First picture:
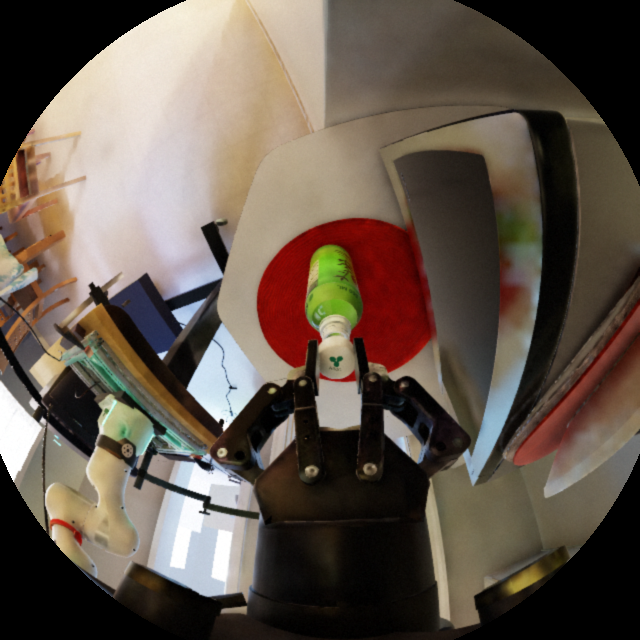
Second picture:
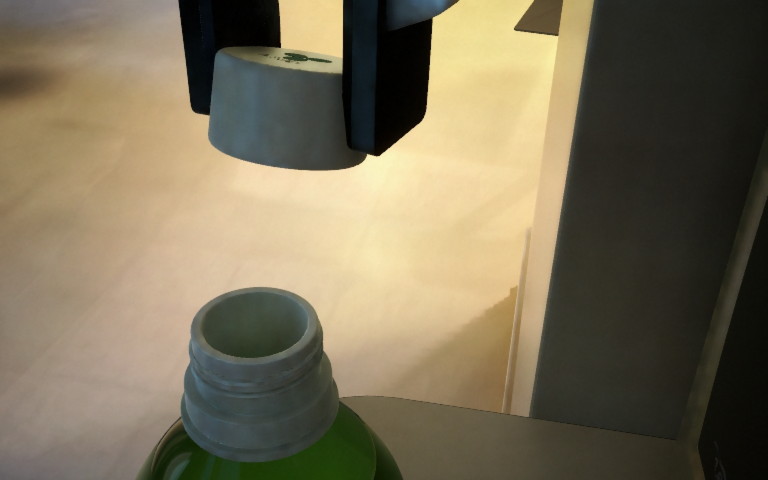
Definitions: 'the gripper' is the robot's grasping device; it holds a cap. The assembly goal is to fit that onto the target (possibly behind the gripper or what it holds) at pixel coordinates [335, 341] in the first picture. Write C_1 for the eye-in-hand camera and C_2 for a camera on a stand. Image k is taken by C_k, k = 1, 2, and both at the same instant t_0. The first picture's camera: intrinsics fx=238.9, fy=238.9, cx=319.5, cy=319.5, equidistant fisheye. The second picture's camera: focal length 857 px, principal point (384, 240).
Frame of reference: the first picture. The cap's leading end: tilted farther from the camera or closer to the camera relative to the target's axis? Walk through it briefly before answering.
If it were straight, the cap would be seen about 43° from end-on
It's seen about 27° from end-on
Its rear end leans 43 - 27 = 16° closer to the camera, so its leading end points farther from the camera
So: Farther
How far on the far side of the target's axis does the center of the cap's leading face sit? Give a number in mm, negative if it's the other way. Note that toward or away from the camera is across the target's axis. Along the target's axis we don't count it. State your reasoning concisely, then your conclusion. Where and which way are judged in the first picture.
The first picture: leading end at (336, 352), target at (335, 341)
The second picture: leading end at (287, 150), target at (255, 322)
Let g be the gap along the axis, d the offset away from the first picture's camera, and s the offset to the right in the first picture
s ≈ -0.4 mm
In the first picture it looks 8.7 mm out along the axis: 0.64 g + 0.76 d = 8.7
In the second picture it looks 31.8 mm out along the axis: 0.79 g - 0.49 d - 0.36 s = 31.8
Solving: g = 31.0 mm, d = -14.6 mm
So: -14.6
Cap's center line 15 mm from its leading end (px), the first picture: (336, 361)
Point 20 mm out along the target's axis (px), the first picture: (336, 356)
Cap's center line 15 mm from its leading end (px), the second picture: (296, 71)
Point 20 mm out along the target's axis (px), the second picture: (248, 236)
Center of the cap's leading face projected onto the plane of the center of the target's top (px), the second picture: (293, 283)
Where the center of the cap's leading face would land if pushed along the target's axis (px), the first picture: (334, 329)
